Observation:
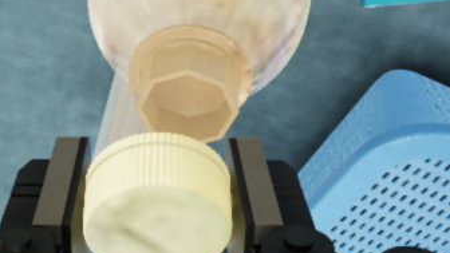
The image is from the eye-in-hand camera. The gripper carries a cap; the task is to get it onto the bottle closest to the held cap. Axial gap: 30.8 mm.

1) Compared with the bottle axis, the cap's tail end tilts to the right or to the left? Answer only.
Right
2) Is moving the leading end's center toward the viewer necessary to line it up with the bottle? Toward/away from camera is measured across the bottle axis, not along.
No
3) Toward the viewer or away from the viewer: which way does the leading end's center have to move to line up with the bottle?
Away
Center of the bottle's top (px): [186, 110]
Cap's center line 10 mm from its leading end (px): [158, 220]
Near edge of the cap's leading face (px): [162, 131]
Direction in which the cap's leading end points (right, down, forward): [-0.03, -0.71, 0.70]
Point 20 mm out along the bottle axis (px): [182, 169]
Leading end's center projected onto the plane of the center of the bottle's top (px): [168, 91]
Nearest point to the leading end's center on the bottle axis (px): [179, 204]
